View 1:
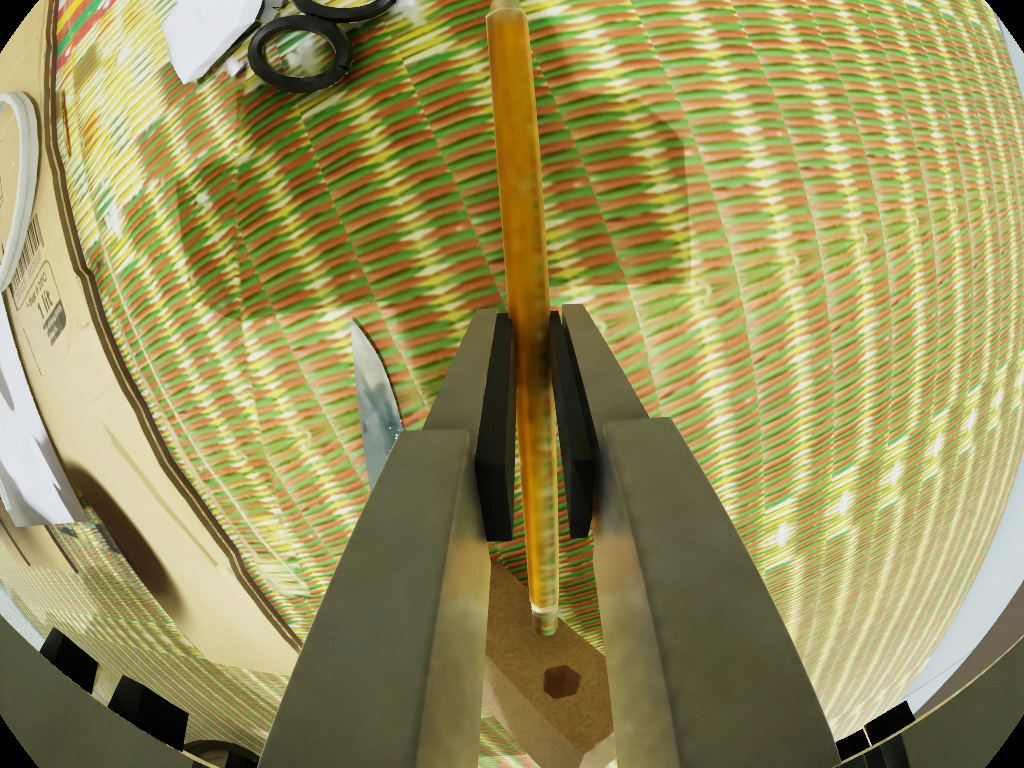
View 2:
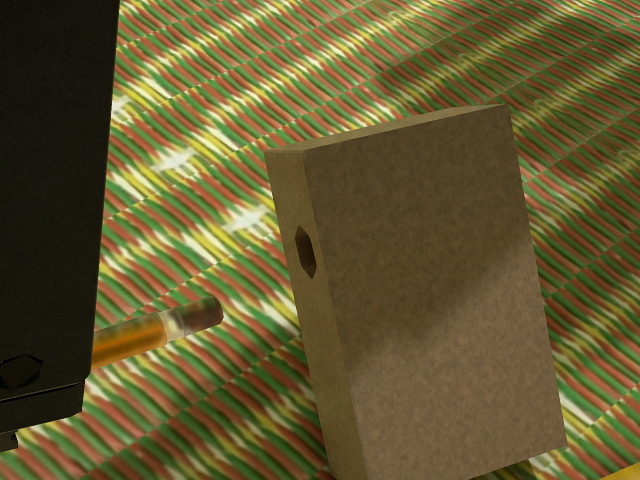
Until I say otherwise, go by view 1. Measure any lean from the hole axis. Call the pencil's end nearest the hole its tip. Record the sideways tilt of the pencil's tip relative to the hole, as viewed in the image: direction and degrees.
Right, 3°

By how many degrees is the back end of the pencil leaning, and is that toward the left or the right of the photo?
3°, toward the left.

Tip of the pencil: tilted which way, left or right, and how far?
3° to the right

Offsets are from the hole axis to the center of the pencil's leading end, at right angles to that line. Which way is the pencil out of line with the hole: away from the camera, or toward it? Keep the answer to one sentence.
It is out of line away from the camera.

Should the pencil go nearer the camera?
Yes

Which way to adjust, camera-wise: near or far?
Near.

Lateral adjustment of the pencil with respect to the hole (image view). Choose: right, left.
Right

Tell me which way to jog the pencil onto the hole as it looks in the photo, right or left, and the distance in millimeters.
Right, 6.0 millimeters

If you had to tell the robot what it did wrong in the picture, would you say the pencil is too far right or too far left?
I'd say it's too far left.
